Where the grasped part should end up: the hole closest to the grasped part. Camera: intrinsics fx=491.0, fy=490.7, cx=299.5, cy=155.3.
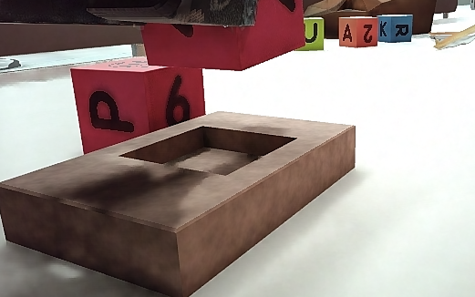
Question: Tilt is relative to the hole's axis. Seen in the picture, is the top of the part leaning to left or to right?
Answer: left

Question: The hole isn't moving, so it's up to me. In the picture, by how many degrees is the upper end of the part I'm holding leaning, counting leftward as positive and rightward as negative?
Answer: 4°

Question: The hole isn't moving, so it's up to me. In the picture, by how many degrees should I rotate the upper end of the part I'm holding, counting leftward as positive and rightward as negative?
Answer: -4°

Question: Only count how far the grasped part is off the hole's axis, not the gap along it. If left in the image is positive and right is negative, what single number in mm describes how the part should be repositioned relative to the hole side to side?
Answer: +10.3 mm

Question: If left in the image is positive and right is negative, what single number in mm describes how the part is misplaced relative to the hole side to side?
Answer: -10.3 mm

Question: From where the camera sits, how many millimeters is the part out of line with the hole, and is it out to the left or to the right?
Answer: 10.3 mm, to the right

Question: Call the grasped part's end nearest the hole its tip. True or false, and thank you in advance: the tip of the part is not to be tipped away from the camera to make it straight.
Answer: True

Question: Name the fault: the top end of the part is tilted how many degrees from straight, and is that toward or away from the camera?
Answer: 4 degrees toward the camera

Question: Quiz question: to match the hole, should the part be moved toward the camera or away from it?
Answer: Toward it

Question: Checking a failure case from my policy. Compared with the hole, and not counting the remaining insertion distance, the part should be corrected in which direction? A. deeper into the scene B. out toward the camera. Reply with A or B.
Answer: B
